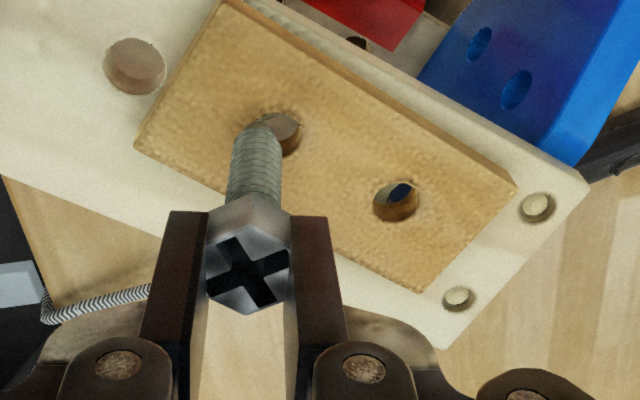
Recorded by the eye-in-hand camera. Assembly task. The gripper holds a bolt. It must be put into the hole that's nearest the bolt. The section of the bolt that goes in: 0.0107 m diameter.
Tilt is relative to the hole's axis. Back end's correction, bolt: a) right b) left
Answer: a
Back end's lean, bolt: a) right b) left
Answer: b
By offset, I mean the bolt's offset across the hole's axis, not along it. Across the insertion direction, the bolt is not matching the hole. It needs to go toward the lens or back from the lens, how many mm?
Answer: Back from the lens, 2.3 mm.
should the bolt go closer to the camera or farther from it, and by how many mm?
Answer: farther from the camera, 2.3 mm
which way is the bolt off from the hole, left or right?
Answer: left
